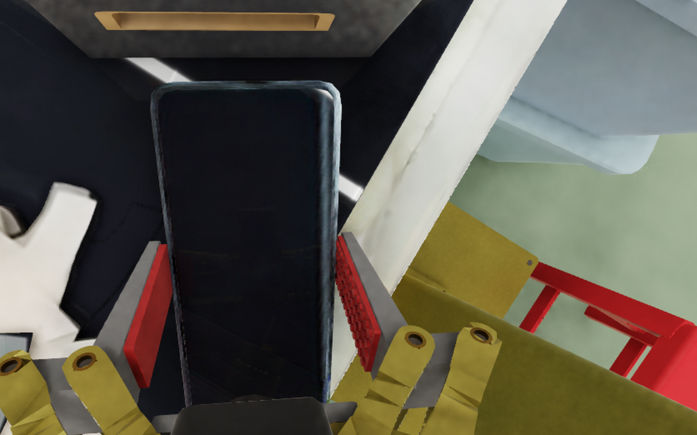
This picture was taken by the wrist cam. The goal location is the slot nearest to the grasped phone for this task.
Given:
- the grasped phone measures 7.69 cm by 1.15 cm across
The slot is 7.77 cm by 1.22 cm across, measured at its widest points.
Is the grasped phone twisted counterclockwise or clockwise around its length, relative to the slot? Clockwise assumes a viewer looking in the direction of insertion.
Counterclockwise
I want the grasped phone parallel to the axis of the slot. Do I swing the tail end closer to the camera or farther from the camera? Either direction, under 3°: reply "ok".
Closer
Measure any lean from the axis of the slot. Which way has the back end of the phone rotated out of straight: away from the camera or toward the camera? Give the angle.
Away from the camera, 5°
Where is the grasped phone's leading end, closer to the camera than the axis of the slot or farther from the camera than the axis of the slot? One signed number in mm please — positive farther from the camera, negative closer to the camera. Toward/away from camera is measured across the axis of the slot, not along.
2
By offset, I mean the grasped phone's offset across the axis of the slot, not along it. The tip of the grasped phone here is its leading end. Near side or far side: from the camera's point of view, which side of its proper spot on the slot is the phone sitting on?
Far side
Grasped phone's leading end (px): x=245, y=82
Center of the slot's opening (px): x=219, y=21
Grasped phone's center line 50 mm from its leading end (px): x=251, y=205
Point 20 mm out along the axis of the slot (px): x=222, y=76
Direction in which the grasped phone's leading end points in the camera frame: [-0.03, -0.97, -0.24]
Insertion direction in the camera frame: [-0.04, -0.99, -0.16]
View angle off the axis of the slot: 65°
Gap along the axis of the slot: 22 mm
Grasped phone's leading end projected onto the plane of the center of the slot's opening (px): x=243, y=24
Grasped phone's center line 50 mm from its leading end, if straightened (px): x=252, y=206
